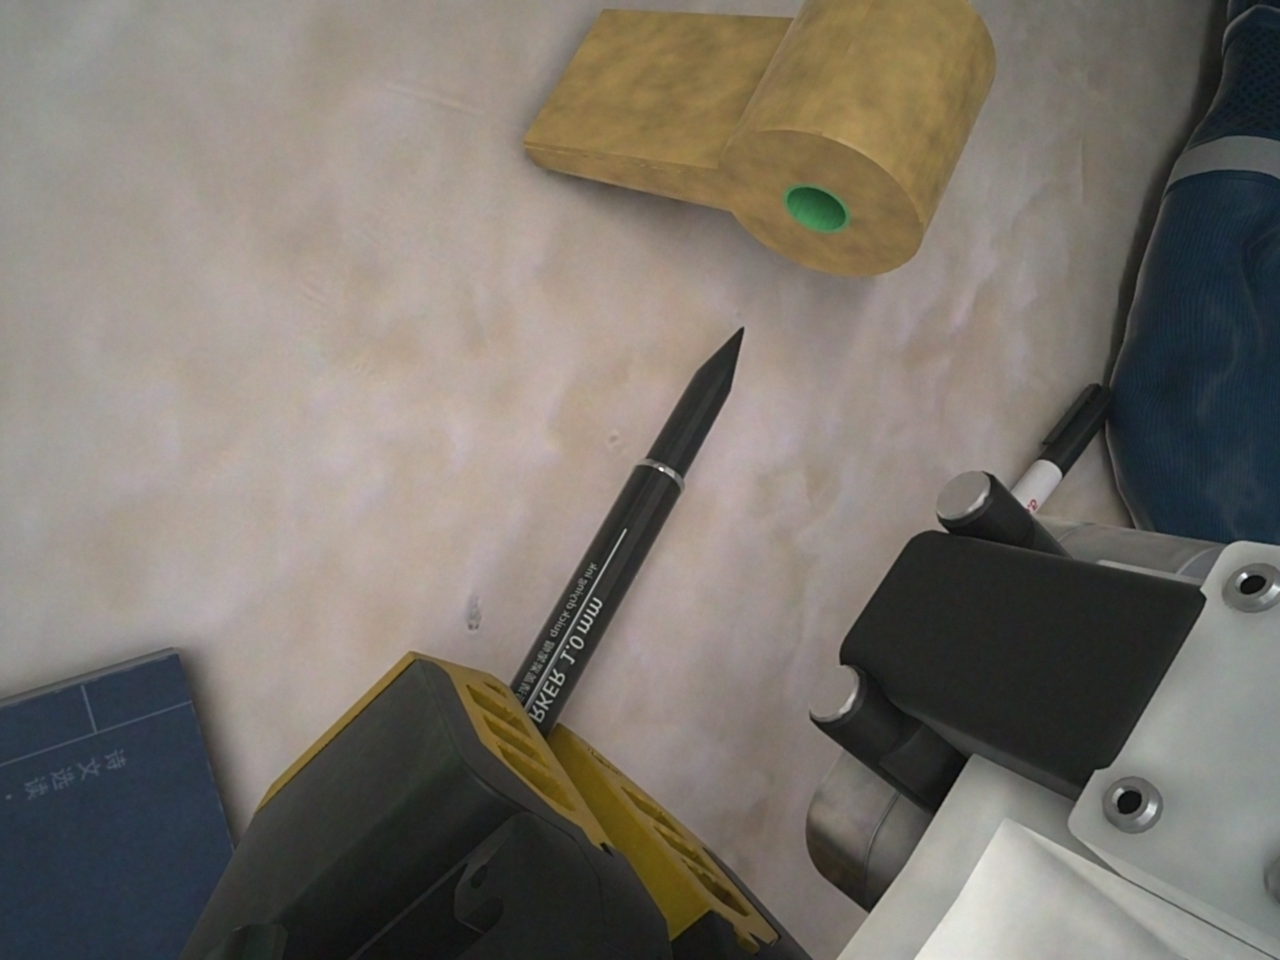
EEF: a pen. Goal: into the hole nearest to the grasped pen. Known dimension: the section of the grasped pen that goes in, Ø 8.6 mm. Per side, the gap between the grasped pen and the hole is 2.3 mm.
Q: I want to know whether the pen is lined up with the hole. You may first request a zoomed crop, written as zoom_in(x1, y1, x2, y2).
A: zoom_in(620, 40, 1010, 430)
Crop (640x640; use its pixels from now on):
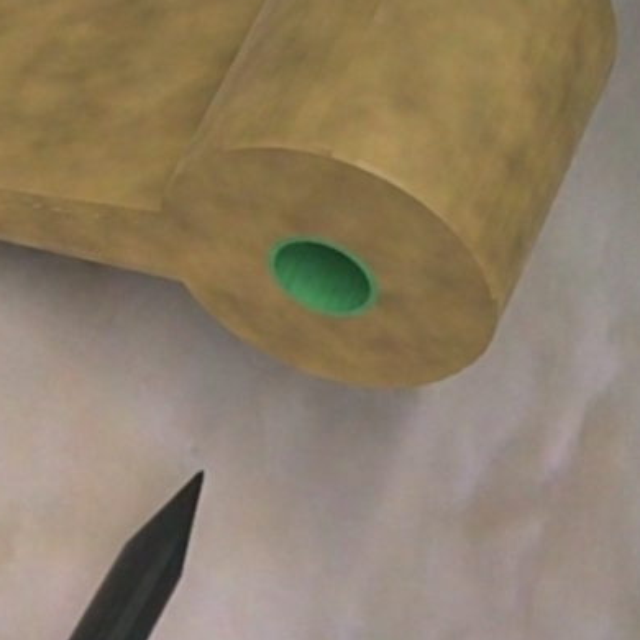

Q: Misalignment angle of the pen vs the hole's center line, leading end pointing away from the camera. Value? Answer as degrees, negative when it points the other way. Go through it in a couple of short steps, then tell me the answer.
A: If it were straight, the pen would be seen about 63° from end-on
It's seen about 55° from end-on
Its rear end leans 63 - 55 = 8° nearer to the camera, so its leading end points further from the camera
Answer: 8

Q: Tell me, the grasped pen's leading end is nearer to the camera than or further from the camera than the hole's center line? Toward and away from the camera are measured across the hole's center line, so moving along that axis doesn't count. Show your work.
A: Leading end at [203, 470], hole at [321, 277]
Gap along the axis ≈ 28.1 mm
Pushed straight in, it lands at [288, 299]
Its miss has a component of 34.3 px further from the camera
Scale that way ≈ 4.42 px/mm
Offset = 34.3 / 4.42 = 7.8 mm
Answer: Further
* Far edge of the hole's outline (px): [308, 303]
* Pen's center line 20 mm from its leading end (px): [137, 587]
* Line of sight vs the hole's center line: 56°
